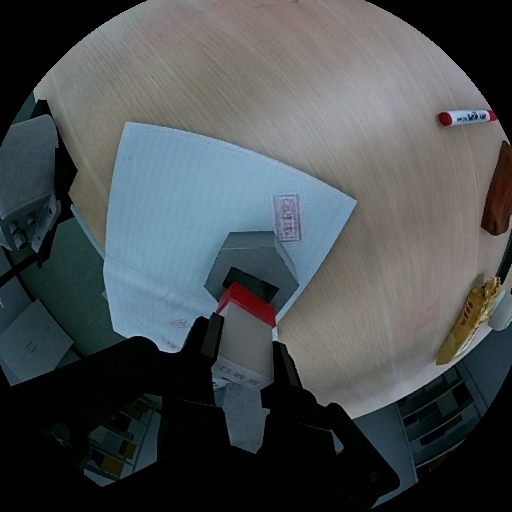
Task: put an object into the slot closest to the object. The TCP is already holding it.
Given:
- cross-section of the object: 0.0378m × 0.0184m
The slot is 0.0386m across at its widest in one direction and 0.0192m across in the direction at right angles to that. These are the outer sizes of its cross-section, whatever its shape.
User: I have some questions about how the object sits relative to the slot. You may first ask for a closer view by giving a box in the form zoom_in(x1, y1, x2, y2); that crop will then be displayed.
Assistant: zoom_in(160, 240, 340, 420)
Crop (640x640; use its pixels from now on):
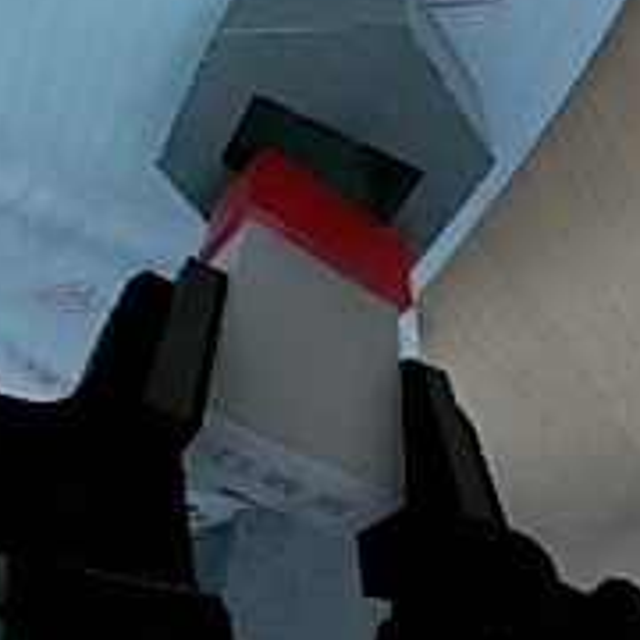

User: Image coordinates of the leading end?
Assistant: (312, 223)

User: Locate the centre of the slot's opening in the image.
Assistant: (321, 168)

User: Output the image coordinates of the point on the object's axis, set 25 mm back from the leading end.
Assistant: (303, 301)

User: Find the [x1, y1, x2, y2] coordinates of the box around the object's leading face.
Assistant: [215, 144, 409, 291]

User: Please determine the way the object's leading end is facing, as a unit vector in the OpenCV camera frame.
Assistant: [0.03, -0.36, 0.93]

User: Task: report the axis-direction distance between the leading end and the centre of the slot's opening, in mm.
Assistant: 3.2

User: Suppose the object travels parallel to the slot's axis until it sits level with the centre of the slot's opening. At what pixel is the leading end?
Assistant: (314, 214)

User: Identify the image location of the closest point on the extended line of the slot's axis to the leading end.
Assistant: (320, 177)

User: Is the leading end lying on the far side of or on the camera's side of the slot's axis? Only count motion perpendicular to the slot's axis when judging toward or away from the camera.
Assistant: Far side

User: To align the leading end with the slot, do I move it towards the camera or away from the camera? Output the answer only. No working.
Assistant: Towards

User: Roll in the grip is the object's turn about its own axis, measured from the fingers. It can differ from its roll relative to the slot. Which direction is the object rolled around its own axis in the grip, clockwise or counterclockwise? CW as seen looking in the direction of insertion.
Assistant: Clockwise

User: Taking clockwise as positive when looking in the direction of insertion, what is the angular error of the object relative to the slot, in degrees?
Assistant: 11°

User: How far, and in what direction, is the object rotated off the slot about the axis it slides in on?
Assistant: 11 degrees clockwise

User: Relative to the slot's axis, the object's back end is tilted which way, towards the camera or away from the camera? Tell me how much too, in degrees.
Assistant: 5° towards

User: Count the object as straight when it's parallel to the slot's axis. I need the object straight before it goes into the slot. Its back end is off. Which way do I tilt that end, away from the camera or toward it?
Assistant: Away from the camera.
